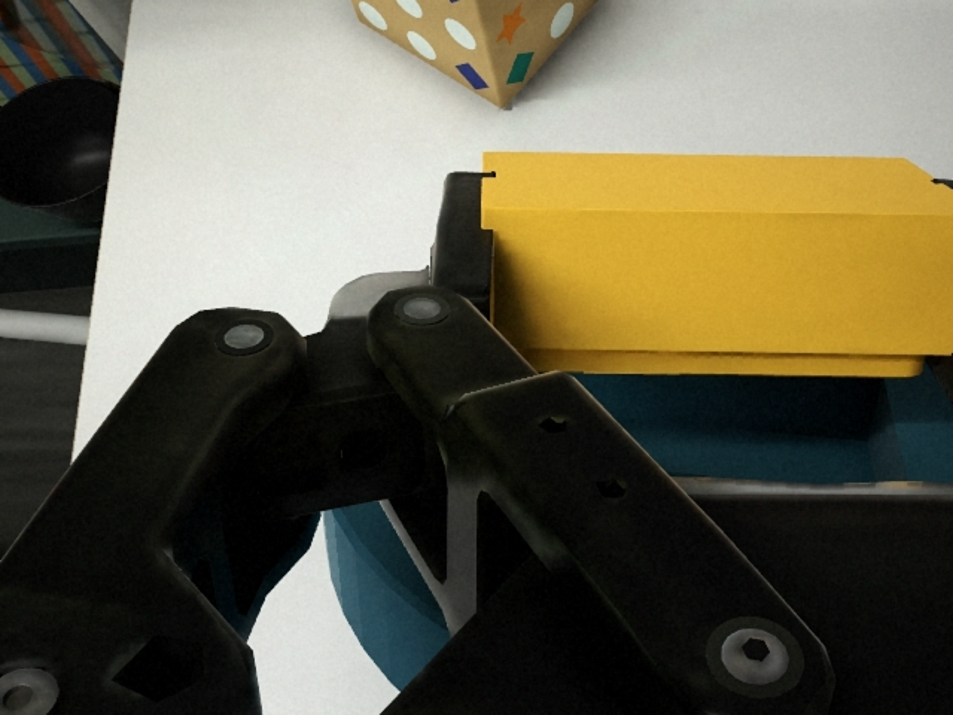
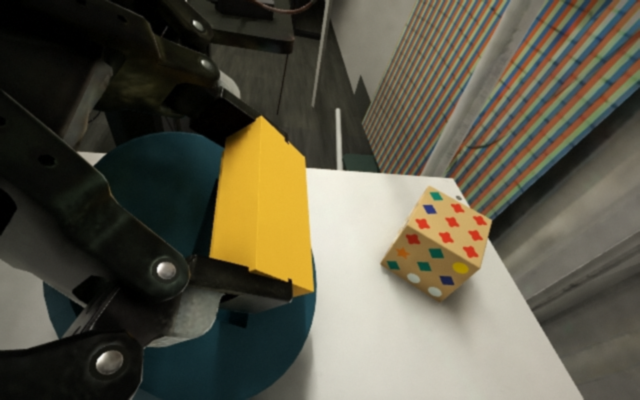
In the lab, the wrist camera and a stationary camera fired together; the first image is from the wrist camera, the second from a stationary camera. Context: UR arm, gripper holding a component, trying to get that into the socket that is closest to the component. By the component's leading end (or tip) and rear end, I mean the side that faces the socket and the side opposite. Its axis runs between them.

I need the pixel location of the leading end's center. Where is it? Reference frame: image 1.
(697, 339)
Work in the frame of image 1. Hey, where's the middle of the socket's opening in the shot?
(691, 411)
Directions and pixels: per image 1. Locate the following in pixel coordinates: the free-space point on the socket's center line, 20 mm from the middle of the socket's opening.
(703, 306)
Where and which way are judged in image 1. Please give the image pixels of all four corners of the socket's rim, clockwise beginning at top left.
(510, 342), (883, 375), (911, 496), (479, 452)
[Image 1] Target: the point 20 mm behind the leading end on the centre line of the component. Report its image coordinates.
(710, 207)
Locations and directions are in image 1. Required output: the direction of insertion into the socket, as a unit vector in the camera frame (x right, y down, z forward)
[0.01, 0.84, 0.54]
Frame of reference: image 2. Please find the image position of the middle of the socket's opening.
(229, 247)
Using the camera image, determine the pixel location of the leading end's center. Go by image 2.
(239, 218)
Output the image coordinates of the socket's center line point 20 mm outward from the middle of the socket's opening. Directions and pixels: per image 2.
(258, 231)
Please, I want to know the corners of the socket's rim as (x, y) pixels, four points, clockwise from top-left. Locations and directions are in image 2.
(216, 178), (265, 209), (246, 328), (174, 306)
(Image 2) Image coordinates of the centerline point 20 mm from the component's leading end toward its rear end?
(278, 202)
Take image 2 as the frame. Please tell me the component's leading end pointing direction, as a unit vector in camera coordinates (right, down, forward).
[-0.86, 0.33, 0.40]
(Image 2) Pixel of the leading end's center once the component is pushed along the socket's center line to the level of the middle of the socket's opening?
(211, 236)
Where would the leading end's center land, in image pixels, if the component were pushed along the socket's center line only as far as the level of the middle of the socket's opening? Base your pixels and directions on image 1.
(684, 449)
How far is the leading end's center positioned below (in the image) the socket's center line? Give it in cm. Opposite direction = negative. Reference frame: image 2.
-0.87
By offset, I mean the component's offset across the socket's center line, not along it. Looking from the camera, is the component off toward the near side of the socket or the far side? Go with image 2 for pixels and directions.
Near side
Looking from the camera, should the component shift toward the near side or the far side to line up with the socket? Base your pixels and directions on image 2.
Far side
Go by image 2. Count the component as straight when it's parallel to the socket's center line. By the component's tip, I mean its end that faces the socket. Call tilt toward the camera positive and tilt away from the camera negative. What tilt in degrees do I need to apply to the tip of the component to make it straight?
-7°
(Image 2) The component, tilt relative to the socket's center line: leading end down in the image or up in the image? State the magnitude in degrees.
up, 7°
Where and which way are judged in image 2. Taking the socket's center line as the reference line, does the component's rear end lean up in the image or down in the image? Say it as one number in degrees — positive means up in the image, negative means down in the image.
-7
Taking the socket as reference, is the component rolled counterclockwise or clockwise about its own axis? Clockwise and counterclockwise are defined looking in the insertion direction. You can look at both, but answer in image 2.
counterclockwise
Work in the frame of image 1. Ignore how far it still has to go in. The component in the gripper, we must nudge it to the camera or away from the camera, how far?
Away from the camera, 10.4 mm.
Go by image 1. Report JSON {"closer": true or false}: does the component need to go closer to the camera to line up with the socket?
{"closer": false}
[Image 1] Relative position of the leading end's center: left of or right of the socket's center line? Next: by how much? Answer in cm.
left, 0.04 cm
